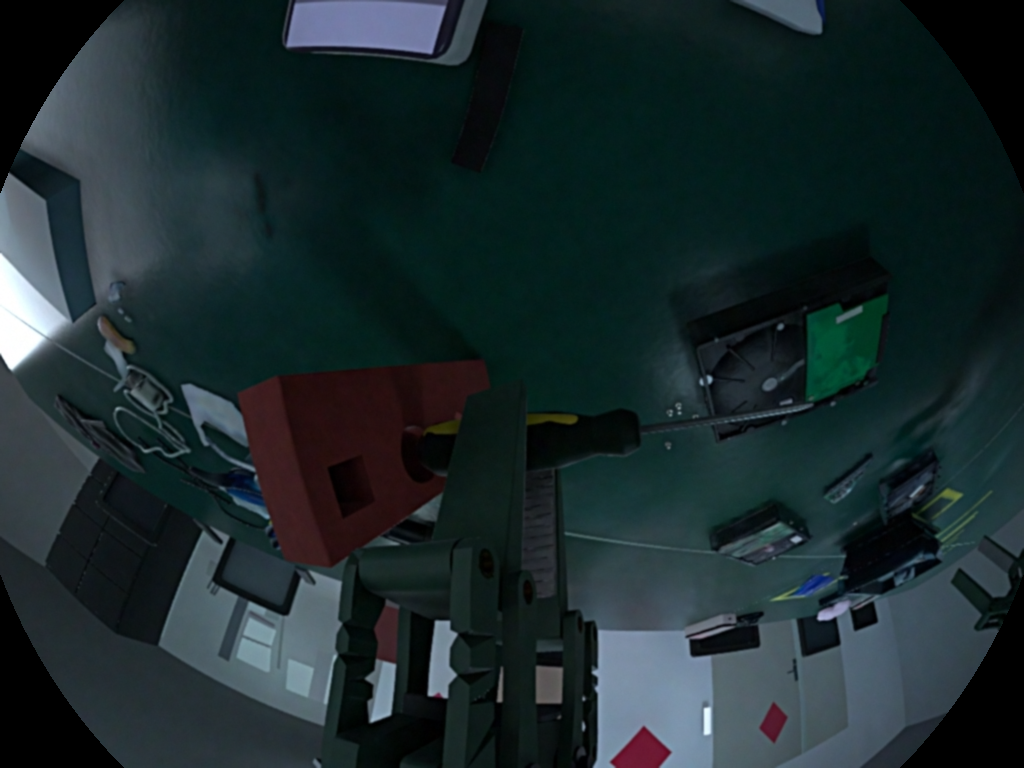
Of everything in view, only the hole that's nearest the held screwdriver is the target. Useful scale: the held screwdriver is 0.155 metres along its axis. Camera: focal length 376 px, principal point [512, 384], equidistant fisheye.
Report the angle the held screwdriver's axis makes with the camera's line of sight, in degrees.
51
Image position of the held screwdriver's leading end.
[423, 450]
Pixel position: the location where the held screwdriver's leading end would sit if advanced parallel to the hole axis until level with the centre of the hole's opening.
[421, 450]
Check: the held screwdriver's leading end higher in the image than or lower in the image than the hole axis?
higher
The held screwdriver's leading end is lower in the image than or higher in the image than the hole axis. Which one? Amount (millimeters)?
2 mm higher
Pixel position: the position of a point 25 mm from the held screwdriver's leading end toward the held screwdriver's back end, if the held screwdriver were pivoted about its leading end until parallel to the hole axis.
[472, 442]
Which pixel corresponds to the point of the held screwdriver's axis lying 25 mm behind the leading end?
[470, 447]
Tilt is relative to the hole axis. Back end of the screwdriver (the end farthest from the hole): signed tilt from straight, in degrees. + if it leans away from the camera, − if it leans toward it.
-5°
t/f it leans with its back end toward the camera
true
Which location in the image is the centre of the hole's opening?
[418, 454]
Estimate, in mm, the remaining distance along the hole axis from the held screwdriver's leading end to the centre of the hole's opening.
1 mm
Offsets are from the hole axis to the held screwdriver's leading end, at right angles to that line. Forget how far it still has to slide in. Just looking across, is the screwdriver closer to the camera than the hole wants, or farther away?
farther away
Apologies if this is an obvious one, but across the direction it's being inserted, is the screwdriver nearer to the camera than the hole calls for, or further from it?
further
